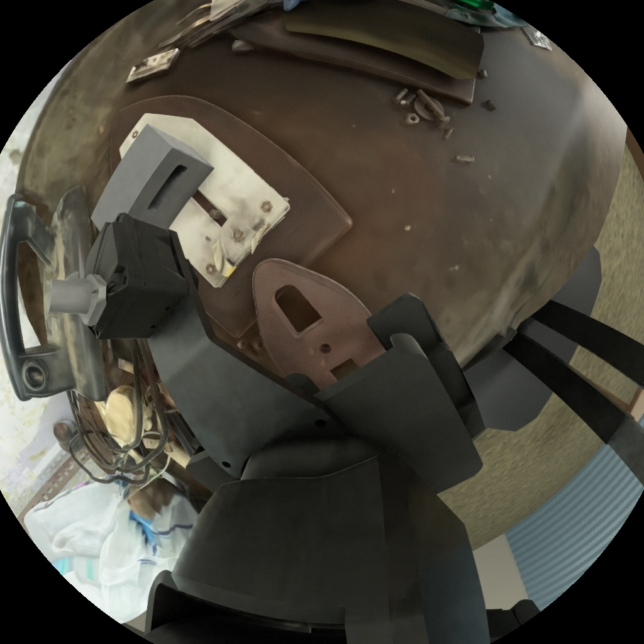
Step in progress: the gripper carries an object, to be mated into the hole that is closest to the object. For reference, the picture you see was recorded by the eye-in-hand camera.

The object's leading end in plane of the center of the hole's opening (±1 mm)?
no

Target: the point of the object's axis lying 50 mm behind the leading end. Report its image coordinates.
(308, 325)

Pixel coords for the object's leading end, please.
(260, 262)

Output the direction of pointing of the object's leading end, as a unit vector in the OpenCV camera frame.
[-0.58, -0.77, -0.26]

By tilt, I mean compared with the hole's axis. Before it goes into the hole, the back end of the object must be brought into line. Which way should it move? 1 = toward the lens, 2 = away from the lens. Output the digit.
1

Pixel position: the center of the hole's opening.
(166, 188)

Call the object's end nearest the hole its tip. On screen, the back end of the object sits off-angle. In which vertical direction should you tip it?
Up

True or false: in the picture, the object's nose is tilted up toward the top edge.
True

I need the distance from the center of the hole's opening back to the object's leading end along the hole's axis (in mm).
74.4 mm

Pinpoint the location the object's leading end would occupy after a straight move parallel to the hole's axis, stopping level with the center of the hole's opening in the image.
(187, 188)

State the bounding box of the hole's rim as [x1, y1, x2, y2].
[145, 163, 188, 211]

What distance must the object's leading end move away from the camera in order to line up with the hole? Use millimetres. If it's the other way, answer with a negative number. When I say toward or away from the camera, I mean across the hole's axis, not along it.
-18.7

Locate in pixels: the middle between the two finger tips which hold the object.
(335, 358)
